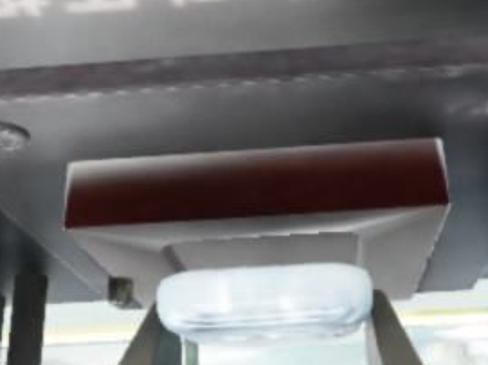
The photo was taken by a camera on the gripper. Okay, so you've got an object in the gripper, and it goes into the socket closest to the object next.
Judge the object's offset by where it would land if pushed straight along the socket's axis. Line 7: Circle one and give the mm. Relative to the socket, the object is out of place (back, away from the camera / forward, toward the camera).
Forward, toward the camera, 33.6 mm
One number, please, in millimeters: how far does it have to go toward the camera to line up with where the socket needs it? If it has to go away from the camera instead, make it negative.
-33.6 mm
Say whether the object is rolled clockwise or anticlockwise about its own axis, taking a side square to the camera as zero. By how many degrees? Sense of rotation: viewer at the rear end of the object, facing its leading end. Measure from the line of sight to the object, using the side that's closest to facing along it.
anticlockwise, 3 deg
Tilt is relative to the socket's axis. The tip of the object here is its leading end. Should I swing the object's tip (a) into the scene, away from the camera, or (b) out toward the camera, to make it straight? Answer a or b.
a
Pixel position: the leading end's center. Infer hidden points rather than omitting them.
(268, 285)
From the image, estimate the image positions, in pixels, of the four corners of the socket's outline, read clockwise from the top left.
(152, 243), (369, 229), (360, 293), (195, 303)
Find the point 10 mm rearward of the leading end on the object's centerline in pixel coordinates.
(270, 335)
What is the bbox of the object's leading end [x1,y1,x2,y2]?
[148, 258, 372, 305]
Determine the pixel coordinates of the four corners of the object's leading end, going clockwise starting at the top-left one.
(148, 270), (372, 258), (357, 296), (192, 305)
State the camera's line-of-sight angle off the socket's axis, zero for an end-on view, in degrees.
72 deg
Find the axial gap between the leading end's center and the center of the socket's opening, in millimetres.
13.5 mm
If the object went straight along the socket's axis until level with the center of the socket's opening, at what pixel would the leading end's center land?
(266, 223)
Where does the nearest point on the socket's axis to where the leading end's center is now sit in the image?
(271, 323)
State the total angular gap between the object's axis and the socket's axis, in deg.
7 deg
